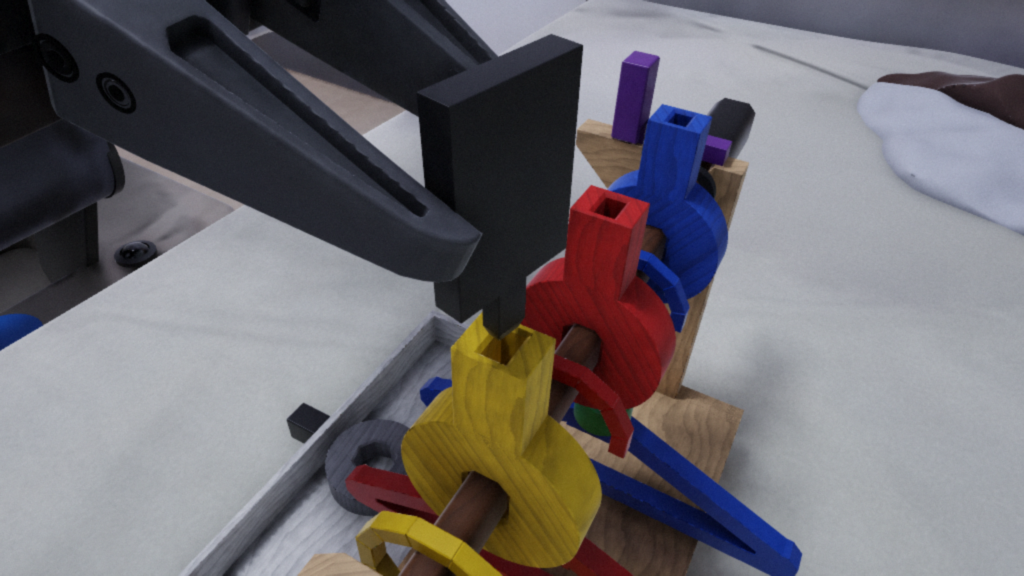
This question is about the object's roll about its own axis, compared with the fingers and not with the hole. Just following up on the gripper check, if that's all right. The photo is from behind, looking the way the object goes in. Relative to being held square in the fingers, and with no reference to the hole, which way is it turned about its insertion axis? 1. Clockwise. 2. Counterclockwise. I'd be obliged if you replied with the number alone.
1

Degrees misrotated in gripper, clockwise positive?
+15°

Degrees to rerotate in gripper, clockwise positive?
-15°

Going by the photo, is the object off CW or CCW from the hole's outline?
It's off 14° CW.

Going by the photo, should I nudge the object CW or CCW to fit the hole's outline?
Nudge it 14° CCW.

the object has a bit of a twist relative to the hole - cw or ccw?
cw
